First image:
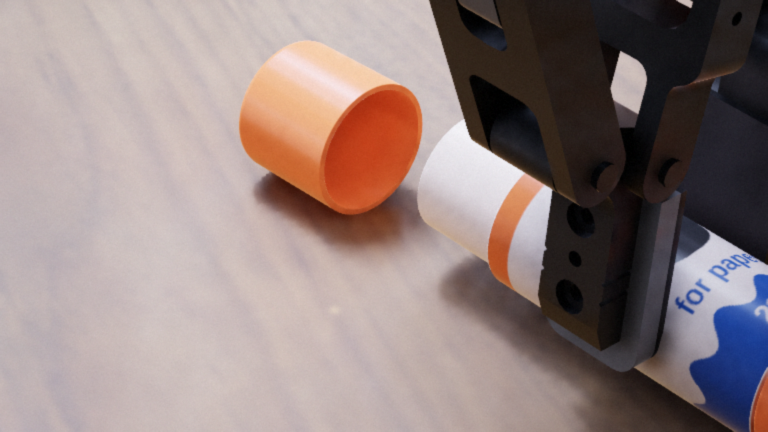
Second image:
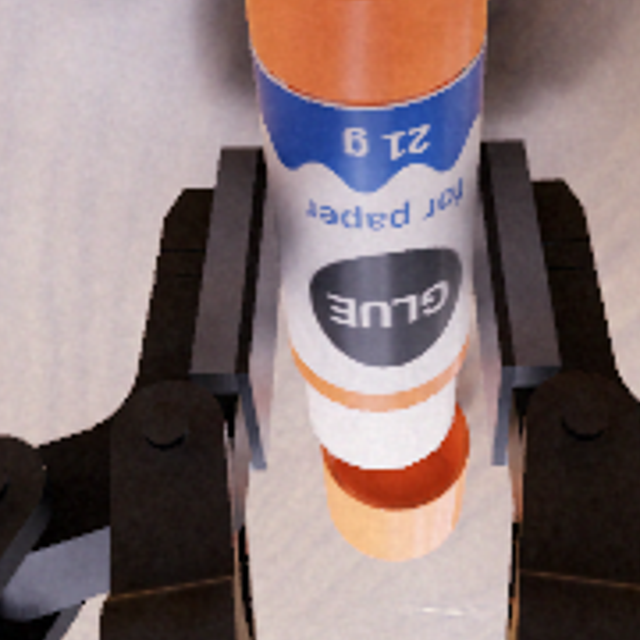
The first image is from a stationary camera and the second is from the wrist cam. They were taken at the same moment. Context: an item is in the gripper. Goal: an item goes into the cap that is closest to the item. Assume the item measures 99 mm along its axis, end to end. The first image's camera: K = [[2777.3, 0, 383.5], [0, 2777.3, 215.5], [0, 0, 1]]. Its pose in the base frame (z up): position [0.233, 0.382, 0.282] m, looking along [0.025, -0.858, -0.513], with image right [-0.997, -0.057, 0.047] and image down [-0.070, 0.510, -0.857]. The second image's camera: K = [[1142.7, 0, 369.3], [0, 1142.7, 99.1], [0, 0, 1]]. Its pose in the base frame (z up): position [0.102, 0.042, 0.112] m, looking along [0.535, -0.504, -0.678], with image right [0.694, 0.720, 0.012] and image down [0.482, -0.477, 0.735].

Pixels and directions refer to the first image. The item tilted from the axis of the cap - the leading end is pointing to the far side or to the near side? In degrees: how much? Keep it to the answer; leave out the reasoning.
near side, 3 deg
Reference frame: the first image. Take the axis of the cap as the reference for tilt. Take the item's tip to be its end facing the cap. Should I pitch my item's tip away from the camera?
Yes.
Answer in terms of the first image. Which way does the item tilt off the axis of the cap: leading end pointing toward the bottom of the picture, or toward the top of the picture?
up
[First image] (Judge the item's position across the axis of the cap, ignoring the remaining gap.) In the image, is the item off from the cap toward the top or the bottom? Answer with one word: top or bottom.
top
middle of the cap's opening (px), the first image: (372, 149)
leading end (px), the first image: (463, 170)
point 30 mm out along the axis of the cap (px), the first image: (480, 211)
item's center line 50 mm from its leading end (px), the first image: (658, 291)
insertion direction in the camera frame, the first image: [-0.69, -0.40, 0.60]
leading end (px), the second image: (381, 402)
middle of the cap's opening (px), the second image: (395, 437)
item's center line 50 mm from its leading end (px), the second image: (374, 209)
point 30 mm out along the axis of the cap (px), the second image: (395, 355)
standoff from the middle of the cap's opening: 22.4 mm
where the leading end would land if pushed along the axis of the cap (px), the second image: (382, 461)
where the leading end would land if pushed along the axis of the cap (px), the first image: (382, 125)
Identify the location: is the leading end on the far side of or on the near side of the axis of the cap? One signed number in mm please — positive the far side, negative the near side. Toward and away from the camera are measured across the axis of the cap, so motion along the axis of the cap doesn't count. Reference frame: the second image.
-4.6
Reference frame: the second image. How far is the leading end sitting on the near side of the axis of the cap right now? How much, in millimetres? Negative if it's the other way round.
4.6
